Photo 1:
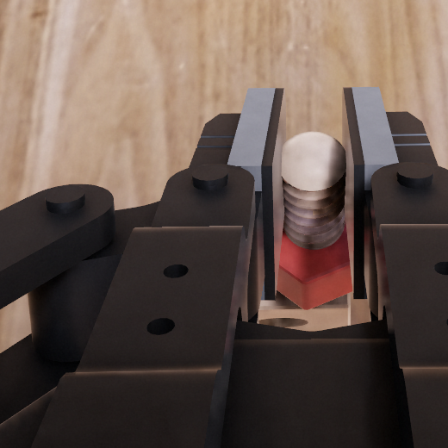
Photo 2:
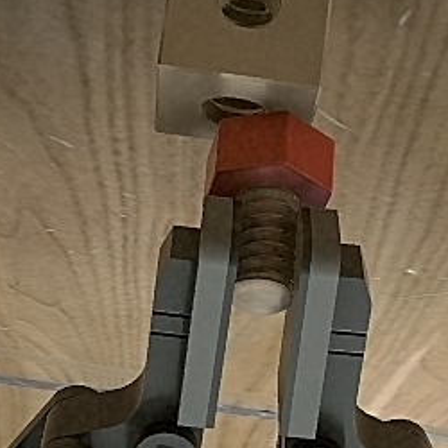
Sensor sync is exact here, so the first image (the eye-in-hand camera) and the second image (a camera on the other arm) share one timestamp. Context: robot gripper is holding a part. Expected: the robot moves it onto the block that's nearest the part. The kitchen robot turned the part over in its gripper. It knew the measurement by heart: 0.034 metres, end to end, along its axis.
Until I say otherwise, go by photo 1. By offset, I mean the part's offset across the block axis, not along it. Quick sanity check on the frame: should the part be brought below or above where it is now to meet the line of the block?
Above

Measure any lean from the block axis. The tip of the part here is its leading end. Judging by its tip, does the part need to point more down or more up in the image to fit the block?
up

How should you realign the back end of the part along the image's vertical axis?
Tilt it down

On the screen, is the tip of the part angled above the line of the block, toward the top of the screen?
No

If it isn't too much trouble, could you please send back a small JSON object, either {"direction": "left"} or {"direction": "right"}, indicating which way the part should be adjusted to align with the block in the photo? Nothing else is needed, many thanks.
{"direction": "left"}
